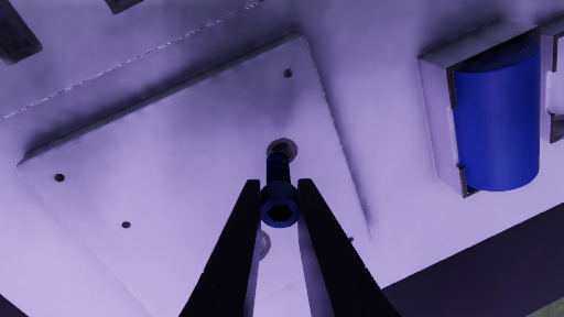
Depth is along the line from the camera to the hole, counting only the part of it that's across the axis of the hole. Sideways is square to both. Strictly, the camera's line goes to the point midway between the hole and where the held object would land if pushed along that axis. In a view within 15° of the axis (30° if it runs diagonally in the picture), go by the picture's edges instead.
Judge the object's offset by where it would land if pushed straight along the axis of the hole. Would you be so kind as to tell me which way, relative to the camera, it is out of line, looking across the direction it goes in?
Toward the camera

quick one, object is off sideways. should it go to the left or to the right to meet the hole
to the right

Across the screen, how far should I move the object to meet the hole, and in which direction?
3.0 mm to the right

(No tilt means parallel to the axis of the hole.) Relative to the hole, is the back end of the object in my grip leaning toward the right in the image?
No

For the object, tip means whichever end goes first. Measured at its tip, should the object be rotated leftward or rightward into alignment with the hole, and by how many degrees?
Leftward, 14°

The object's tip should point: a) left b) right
a
